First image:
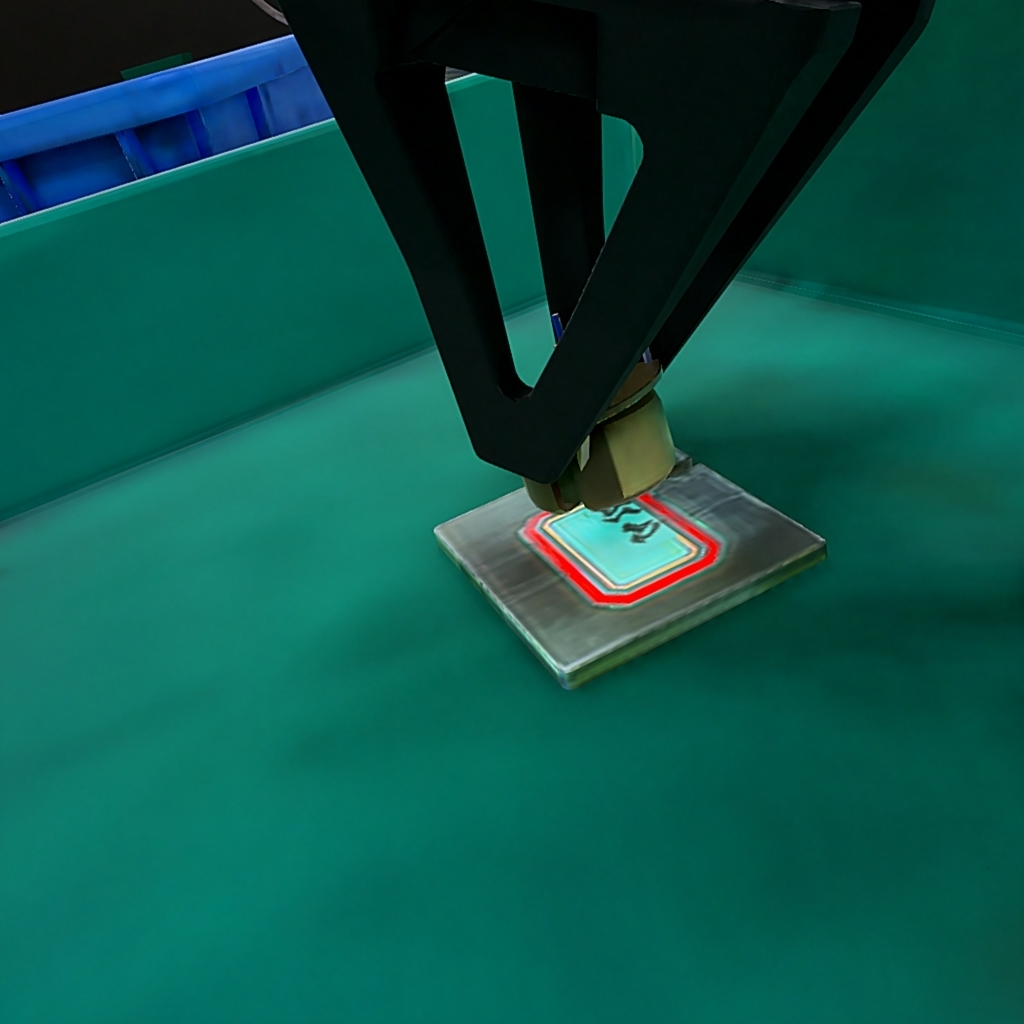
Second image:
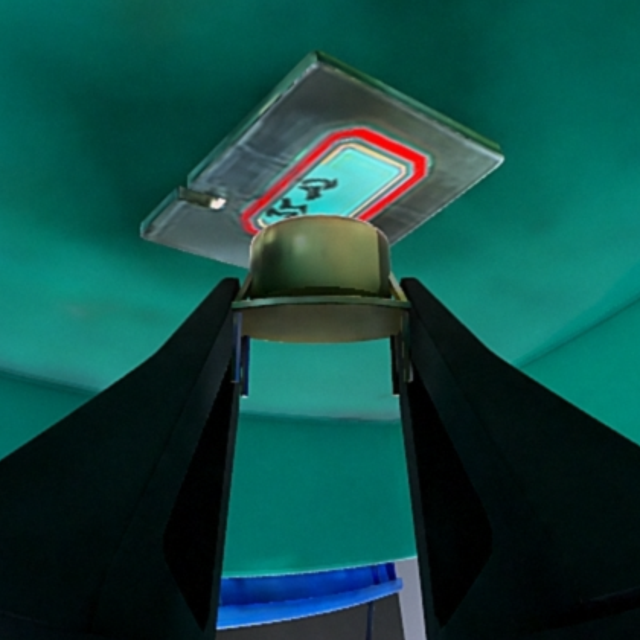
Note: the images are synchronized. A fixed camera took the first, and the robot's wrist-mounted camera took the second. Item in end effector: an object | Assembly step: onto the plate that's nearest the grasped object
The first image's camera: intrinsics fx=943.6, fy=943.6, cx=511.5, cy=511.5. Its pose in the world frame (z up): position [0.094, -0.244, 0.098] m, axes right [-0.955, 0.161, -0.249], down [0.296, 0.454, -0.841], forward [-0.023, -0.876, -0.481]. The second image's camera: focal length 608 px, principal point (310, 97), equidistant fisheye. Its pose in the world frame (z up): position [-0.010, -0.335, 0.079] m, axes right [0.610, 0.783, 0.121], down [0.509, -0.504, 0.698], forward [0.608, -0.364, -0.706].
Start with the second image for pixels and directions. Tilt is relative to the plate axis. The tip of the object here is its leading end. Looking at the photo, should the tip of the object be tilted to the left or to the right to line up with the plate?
To the left.
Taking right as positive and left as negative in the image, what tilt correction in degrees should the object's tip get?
-8°
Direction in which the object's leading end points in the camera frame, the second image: [0.00, -0.80, 0.60]
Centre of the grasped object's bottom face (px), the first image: (605, 488)
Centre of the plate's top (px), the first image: (613, 529)
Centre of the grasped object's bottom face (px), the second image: (319, 238)
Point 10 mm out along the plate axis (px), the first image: (602, 482)
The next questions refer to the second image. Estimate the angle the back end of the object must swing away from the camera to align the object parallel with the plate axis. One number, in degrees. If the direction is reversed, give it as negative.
-8
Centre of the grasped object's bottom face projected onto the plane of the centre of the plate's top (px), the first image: (614, 526)
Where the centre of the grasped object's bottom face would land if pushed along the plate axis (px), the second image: (314, 204)
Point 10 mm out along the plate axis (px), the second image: (326, 245)
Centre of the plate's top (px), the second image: (319, 203)
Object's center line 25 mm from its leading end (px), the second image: (320, 366)
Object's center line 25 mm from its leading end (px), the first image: (564, 353)
